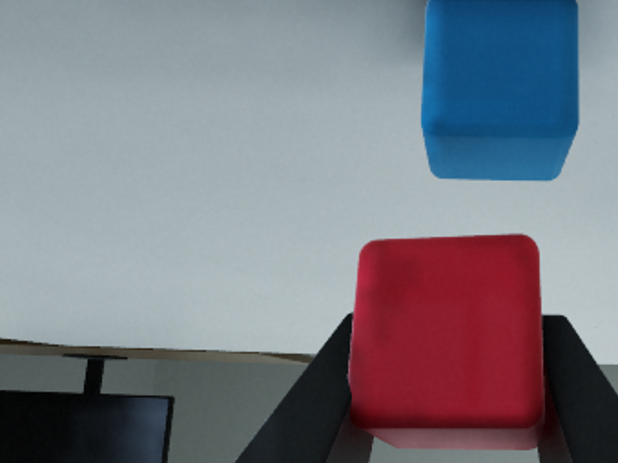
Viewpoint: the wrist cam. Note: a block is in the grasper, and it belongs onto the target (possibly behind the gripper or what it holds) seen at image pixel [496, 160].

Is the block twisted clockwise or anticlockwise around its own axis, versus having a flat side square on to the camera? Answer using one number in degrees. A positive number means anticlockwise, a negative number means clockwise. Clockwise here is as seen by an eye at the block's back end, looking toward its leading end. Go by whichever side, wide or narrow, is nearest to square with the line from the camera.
8

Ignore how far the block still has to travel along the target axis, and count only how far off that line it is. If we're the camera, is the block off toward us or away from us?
toward us

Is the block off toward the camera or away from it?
toward

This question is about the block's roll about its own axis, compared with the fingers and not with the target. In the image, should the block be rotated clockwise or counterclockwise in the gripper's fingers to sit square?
clockwise

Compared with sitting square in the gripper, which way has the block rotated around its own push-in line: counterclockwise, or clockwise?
It has rotated counterclockwise, by 7 degrees.

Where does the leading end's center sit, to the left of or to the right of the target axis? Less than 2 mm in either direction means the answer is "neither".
Left

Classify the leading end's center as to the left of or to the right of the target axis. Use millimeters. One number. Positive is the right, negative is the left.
-6.0

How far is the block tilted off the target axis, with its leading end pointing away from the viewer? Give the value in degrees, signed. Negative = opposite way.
12

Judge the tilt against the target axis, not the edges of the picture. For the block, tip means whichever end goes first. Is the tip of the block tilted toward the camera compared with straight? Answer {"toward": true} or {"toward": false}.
{"toward": false}

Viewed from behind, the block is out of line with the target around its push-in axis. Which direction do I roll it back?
Clockwise

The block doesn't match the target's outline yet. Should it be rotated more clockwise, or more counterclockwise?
It should be rotated more clockwise.

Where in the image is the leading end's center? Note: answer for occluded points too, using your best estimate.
(458, 267)

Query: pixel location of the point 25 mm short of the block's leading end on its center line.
(454, 432)

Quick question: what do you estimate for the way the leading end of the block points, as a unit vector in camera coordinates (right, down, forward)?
[0.03, -0.93, 0.38]

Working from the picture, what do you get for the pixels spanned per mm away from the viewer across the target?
2.0

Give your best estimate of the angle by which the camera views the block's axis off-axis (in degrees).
67°

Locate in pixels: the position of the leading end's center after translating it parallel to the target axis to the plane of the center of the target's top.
(462, 128)

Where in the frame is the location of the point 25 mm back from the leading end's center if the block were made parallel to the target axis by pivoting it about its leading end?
(452, 433)
